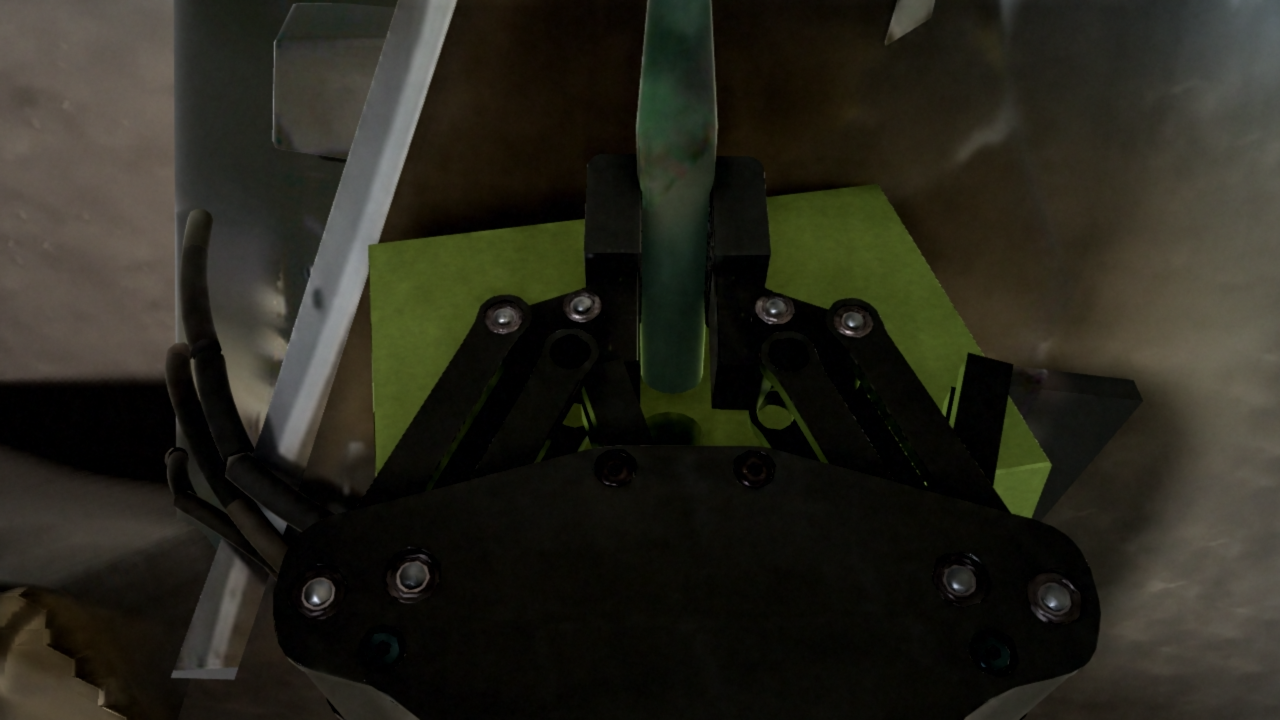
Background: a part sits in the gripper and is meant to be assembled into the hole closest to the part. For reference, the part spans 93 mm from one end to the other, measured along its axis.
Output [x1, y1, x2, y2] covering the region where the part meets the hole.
[460, 110, 890, 540]
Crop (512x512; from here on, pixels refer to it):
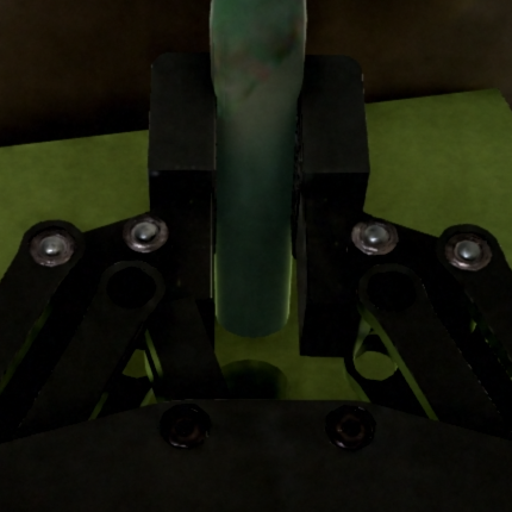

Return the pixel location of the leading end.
[252, 319]

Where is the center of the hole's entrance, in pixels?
[249, 388]

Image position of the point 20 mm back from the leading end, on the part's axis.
[254, 198]

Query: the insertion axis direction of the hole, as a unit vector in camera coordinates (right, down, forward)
[0.00, 0.72, 0.69]

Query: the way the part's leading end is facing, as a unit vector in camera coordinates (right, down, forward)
[0.00, 0.78, 0.62]

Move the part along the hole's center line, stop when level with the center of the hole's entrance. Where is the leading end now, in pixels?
[250, 384]

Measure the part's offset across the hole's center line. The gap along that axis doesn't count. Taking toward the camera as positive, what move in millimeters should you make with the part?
1 mm

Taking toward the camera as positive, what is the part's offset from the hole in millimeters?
-1 mm

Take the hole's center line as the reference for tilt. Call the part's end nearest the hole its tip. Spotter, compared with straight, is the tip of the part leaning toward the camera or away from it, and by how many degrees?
Toward the camera, 5°

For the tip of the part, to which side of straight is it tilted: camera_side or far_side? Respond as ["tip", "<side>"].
["tip", "camera_side"]
